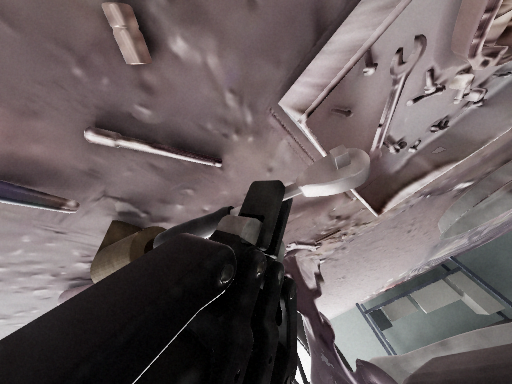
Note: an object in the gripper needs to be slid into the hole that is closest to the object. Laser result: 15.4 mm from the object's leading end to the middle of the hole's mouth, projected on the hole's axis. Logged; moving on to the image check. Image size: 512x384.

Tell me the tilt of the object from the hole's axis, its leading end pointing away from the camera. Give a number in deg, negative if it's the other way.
0

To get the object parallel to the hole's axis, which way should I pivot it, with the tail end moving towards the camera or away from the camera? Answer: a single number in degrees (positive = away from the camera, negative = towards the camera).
0

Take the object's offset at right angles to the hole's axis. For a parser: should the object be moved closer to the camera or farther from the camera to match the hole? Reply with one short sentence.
It should be moved farther from the camera.

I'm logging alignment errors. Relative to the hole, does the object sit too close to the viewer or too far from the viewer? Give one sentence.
It sits too close to the viewer.
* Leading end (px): (158, 245)
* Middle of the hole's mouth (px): (157, 250)
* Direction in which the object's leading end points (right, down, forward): [-0.86, 0.38, 0.34]
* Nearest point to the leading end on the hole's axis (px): (168, 245)
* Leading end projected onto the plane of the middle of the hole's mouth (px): (146, 250)
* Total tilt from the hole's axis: 1 degree
